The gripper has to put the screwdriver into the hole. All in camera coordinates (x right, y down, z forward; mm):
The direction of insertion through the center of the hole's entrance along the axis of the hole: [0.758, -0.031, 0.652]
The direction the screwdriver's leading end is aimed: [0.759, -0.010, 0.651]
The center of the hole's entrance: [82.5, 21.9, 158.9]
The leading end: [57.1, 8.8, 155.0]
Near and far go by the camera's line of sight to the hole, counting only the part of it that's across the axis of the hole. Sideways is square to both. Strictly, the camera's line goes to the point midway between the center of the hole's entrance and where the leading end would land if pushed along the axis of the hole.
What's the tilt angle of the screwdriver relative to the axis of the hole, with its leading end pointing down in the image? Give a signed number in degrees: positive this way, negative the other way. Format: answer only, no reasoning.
1
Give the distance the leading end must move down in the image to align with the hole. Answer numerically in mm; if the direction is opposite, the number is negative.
17
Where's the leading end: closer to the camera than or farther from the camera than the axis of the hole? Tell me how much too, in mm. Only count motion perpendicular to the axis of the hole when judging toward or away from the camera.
9 mm farther
